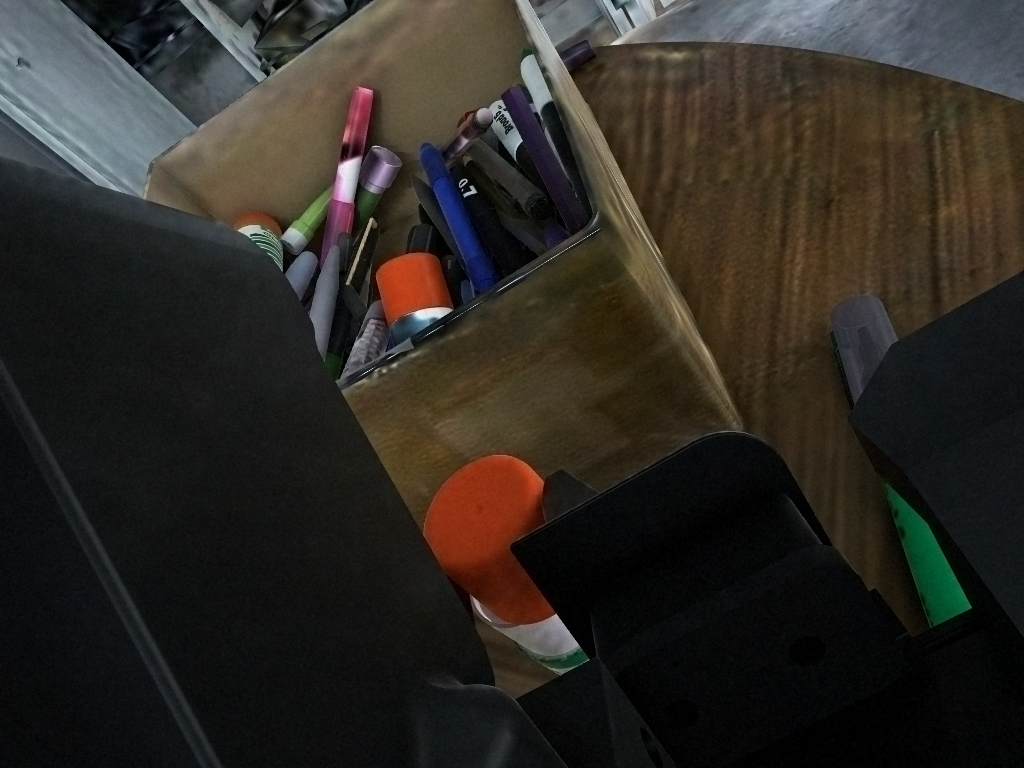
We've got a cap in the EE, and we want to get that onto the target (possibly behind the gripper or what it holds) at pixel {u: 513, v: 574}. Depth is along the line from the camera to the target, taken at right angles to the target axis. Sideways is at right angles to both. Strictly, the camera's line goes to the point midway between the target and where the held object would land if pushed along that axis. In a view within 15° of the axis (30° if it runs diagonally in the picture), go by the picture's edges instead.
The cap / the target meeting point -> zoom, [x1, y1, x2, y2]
[390, 460, 650, 720]
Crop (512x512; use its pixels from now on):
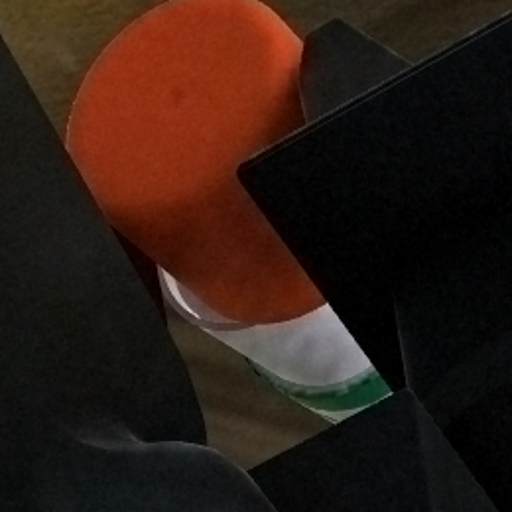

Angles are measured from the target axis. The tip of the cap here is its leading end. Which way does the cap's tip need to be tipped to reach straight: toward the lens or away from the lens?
Away from the lens, by 3°.

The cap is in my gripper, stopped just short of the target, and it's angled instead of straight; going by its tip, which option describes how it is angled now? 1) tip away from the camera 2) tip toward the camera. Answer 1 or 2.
2

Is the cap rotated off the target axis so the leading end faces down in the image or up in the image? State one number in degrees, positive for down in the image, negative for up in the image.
4

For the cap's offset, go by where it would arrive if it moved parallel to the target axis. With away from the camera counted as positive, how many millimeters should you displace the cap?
6 mm

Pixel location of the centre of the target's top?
x=243, y=225

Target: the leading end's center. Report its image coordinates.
x=286, y=206

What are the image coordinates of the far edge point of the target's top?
x=178, y=177

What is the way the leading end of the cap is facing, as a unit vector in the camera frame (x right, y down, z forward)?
[0.49, 0.59, 0.64]

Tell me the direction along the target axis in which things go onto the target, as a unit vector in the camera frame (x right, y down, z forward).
[0.51, 0.52, 0.68]

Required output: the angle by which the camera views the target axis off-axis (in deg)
38

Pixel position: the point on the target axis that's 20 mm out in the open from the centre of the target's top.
x=140, y=153

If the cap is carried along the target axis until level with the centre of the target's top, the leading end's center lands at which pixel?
x=301, y=217
